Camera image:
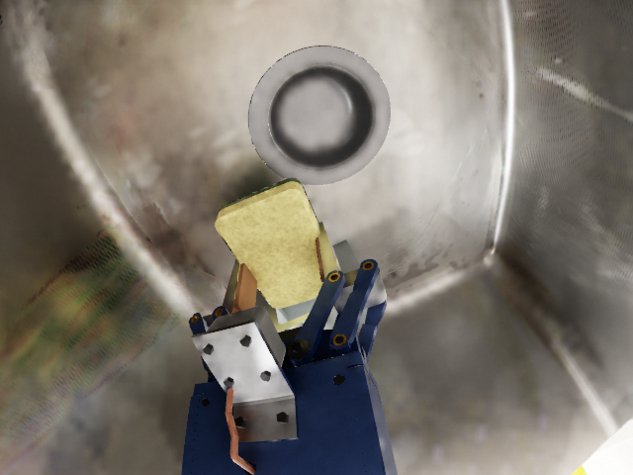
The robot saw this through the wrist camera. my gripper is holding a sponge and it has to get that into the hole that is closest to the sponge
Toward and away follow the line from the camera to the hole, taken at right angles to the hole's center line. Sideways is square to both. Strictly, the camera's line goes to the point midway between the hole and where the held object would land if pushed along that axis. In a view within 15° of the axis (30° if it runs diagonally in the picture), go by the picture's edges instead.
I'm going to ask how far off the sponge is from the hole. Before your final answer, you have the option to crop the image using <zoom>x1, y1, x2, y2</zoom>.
<zoom>230, 170, 450, 390</zoom>
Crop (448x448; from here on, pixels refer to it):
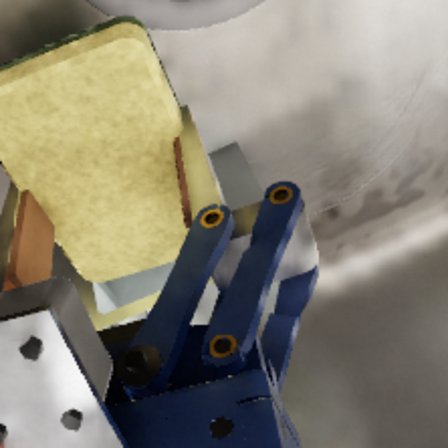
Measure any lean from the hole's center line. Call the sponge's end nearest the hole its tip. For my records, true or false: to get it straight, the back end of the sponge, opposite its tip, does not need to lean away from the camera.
True
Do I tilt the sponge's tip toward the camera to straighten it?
No.
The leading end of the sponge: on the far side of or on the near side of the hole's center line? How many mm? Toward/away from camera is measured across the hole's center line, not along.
Far side, 6 mm
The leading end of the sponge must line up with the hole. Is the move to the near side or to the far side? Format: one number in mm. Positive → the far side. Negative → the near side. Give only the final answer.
-6
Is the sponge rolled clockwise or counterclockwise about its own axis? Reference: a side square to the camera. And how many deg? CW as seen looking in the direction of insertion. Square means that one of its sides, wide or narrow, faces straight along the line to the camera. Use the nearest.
Clockwise, 18°
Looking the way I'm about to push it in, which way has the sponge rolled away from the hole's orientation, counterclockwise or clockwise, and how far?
Clockwise, 8°.
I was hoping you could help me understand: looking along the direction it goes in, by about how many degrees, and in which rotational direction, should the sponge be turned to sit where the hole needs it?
8° counterclockwise
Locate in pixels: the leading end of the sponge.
(157, 249)
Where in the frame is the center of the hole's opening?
(165, 264)
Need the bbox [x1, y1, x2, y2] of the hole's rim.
[91, 213, 247, 315]
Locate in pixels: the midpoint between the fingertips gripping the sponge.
(109, 155)
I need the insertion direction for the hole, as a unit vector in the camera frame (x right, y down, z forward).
[0.33, 0.71, 0.62]
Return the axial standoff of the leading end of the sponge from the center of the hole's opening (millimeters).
3 mm
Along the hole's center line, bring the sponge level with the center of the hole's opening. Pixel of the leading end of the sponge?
(160, 254)
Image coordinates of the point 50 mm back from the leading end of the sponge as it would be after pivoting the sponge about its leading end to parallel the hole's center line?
(107, 167)
